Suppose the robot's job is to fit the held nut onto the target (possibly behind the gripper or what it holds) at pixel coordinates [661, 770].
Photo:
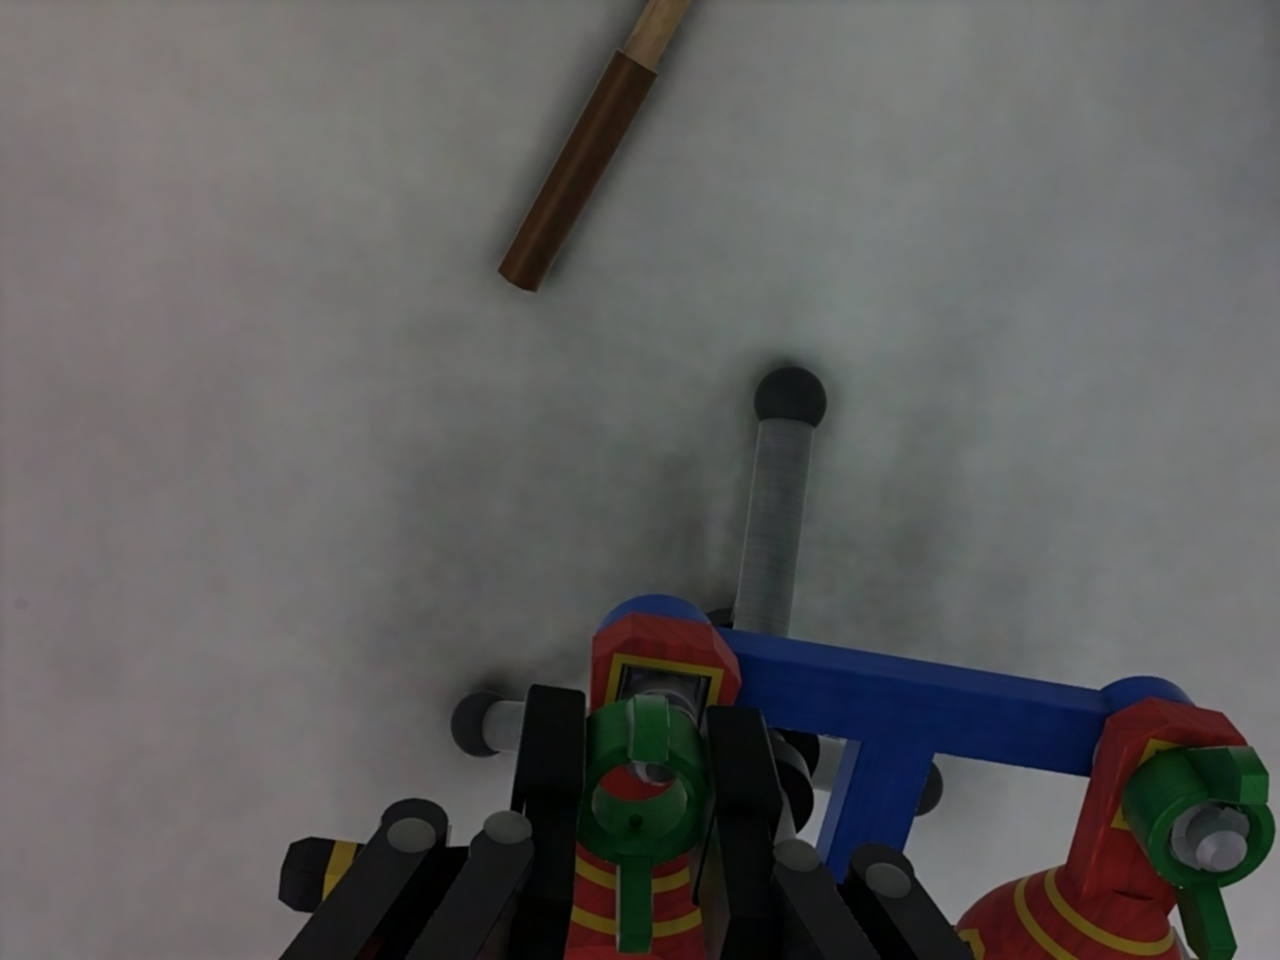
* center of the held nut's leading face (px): (636, 756)
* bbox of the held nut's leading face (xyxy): [566, 696, 705, 814]
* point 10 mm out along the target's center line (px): (665, 819)
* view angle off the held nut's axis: 34°
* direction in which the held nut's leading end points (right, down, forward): [-0.04, -0.36, 0.93]
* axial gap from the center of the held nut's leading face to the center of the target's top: 3 mm
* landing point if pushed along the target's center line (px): (635, 741)
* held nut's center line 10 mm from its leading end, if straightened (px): (638, 806)

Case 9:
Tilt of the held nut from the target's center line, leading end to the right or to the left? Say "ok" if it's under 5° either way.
ok

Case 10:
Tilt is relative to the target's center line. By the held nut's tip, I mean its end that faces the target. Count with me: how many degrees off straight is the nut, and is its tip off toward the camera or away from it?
2 degrees, away from the camera.

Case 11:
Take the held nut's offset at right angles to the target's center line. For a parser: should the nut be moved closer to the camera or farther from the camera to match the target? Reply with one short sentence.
It should be moved farther from the camera.

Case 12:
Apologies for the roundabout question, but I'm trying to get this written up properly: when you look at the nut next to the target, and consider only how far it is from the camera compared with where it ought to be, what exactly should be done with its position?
Move it farther from the camera
